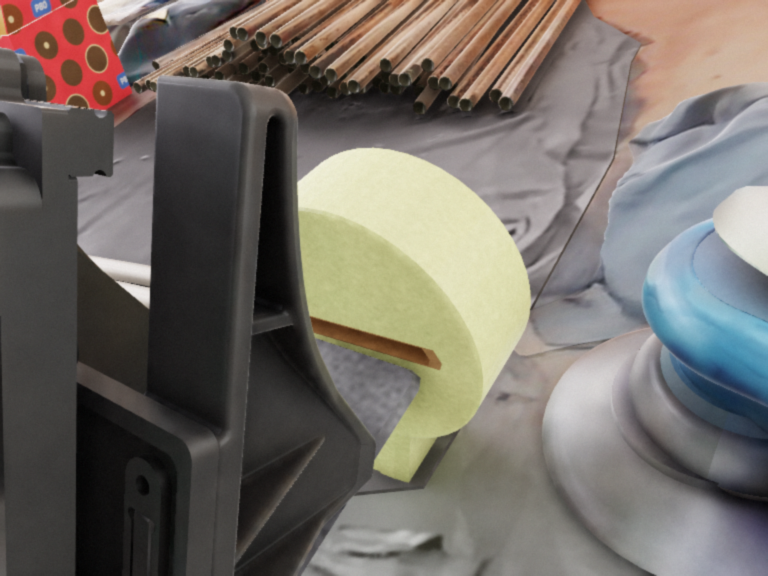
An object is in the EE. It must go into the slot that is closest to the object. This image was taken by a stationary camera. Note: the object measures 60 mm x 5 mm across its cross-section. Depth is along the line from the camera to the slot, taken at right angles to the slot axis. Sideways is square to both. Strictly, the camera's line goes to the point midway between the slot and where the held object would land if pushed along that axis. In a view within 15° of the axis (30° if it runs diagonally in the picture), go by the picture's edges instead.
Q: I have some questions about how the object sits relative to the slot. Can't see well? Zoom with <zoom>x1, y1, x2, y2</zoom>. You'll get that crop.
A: <zoom>190, 210, 510, 530</zoom>
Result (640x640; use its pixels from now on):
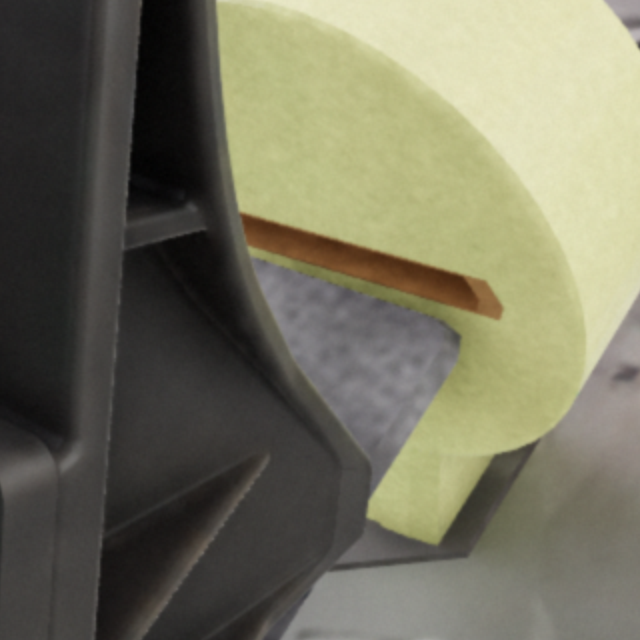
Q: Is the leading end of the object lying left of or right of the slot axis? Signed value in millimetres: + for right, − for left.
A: 3.9
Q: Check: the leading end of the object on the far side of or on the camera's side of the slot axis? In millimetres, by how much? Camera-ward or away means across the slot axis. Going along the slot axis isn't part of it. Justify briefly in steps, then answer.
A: Leading end at (321, 279), slot at (315, 249)
Gap along the axis ≈ 0.6 mm
Pushed straight in, it lands at (323, 276)
Its miss has a component of 15.4 px away from the camera
Scale that way ≈ 3.25 px/mm
Offset = 15.4 / 3.25 = 4.7 mm
Answer: Far side, 4.7 mm
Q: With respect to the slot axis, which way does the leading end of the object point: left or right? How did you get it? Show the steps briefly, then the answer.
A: Leading end at (321, 279)
10 mm back along its center line: (288, 322)
If it were straight, that would be at (287, 318)
The difference has a component of 3.0 px right
At about 6.09 px/mm, that's 3.0 / 6.09 = 0.5 mm
Its rear end leans asin(0.5 / 10) = 3° that way, so its leading end points left
Answer: Left
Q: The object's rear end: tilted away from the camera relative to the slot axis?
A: Yes
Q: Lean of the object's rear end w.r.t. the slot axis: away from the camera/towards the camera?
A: Away
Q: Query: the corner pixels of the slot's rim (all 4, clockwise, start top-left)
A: (169, 193), (475, 280), (482, 313), (180, 223)
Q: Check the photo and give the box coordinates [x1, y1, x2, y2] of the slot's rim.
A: [169, 193, 482, 313]
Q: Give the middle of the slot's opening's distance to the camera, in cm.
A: 21.6 cm
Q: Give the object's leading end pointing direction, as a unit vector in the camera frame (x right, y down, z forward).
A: [0.51, -0.66, 0.56]
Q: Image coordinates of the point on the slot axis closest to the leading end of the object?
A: (313, 252)
